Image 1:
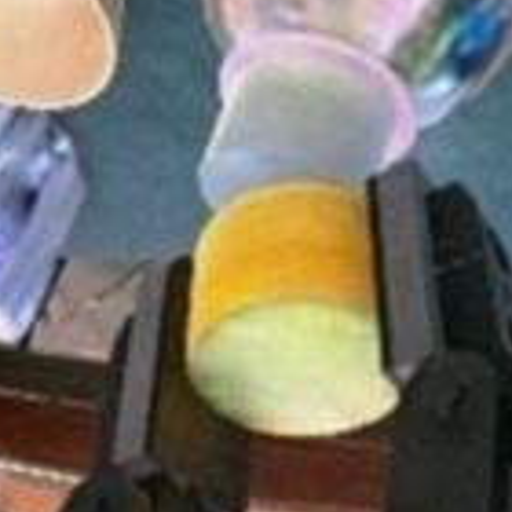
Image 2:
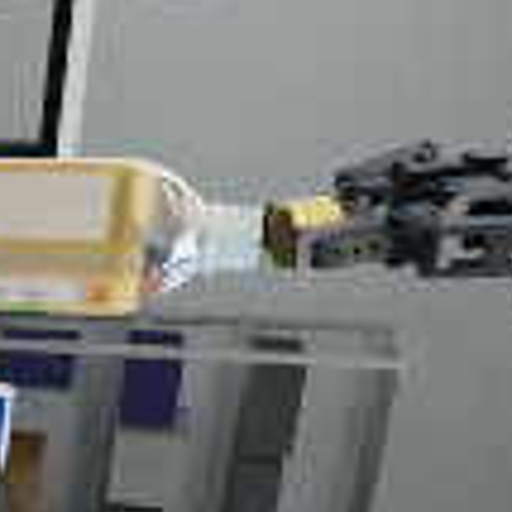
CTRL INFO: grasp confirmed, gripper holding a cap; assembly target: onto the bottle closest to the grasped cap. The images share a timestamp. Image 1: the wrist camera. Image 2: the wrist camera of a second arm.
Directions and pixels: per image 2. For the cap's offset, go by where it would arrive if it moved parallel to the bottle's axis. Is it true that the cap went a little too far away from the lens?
Yes
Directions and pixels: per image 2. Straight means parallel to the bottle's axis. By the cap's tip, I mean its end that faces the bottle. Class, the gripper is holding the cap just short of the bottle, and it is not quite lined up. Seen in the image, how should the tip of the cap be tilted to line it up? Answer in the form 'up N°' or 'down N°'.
up 11°
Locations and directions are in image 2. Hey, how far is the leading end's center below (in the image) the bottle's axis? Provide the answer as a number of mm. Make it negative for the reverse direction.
-1
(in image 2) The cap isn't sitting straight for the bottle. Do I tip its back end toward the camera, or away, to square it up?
Toward
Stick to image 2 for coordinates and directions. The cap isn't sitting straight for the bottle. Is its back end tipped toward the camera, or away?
Away
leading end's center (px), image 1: (304, 262)
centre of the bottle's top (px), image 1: (279, 204)
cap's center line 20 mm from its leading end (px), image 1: (304, 368)
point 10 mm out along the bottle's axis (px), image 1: (260, 257)
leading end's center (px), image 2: (282, 237)
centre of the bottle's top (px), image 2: (258, 239)
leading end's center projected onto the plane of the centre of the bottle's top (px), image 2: (258, 237)
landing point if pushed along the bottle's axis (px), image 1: (323, 205)
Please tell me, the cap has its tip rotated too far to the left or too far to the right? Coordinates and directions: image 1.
Too far to the left.
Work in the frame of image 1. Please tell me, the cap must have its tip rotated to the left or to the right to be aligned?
To the right.
